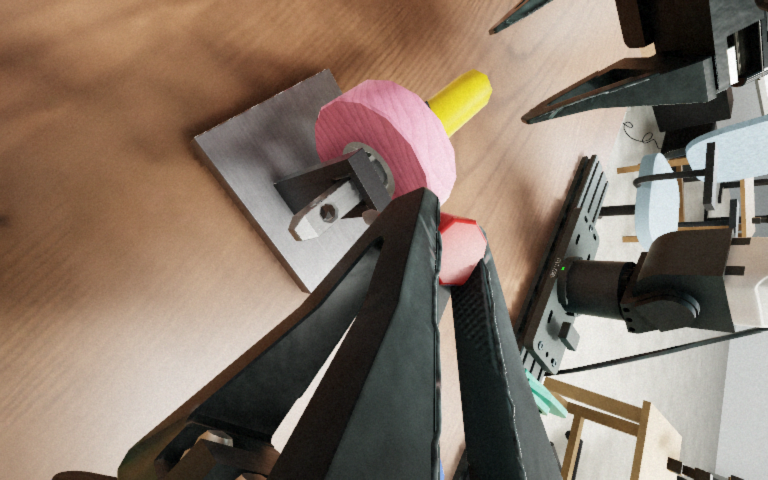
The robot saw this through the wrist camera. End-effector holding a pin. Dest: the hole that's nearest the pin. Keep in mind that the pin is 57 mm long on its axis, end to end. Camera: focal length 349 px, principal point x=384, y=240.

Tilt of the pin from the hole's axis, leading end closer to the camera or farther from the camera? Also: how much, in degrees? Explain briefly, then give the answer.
Leading end at x=364, y=214
50 mm back along its center line: x=441, y=246
If it were straight, that would be at x=482, y=202
The difference has a component of 35.7 px closer to the camera
At about 2.7 px/mm, that's 35.7 / 2.7 = 13.2 mm
Its back end leans asin(13.2 / 50) = 15° that way, so its leading end points farther from the camera
So: Farther, 15°
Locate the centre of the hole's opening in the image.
x=328, y=212
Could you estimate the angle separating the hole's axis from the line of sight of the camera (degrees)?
30°
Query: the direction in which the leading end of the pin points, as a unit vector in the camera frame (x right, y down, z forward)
[-0.41, -0.21, 0.89]
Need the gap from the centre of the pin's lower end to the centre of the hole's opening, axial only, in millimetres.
25.4 mm
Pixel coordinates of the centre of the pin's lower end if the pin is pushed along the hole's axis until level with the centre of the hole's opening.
x=329, y=218
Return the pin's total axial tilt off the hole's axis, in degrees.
19°
